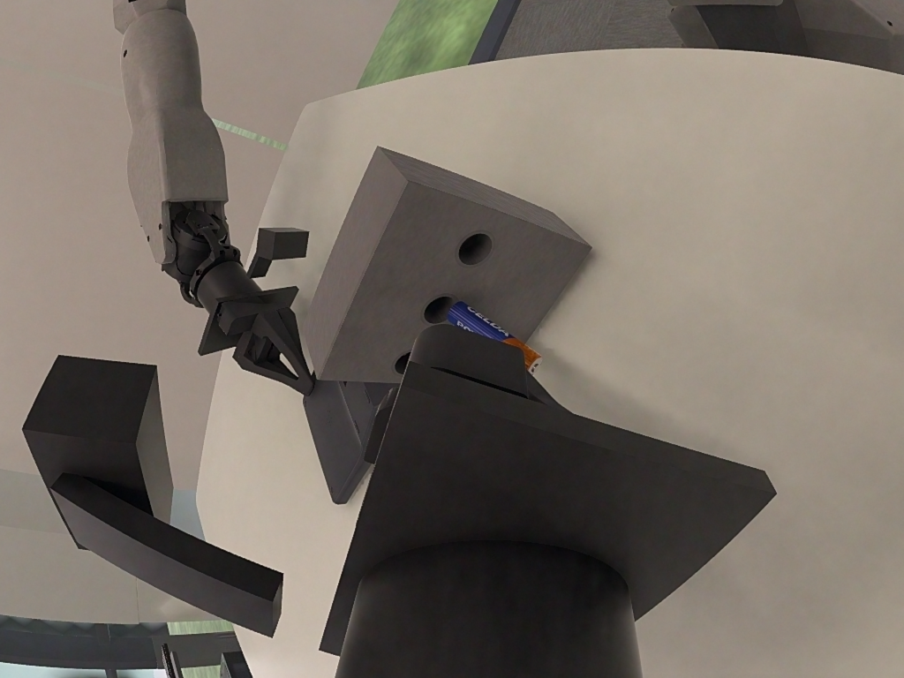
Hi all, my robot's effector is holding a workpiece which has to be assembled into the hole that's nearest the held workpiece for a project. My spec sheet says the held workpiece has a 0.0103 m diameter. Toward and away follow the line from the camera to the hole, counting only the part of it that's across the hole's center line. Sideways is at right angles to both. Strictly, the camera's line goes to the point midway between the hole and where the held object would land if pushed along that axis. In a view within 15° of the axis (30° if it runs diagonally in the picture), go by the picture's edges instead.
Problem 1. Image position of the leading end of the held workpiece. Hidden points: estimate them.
(455, 310)
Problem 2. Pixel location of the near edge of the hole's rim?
(433, 300)
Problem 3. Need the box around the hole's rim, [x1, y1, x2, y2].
[424, 296, 455, 323]
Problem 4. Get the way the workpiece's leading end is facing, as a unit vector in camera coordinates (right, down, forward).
[-0.69, -0.52, 0.51]
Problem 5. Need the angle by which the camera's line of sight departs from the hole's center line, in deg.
47°
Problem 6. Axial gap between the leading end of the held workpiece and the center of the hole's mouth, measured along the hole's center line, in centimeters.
0.31 cm
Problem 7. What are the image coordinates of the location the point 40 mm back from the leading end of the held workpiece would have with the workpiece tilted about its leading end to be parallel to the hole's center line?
(499, 378)
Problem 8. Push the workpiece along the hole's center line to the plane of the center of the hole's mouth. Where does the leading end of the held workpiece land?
(452, 306)
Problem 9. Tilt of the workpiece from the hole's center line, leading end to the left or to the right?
left
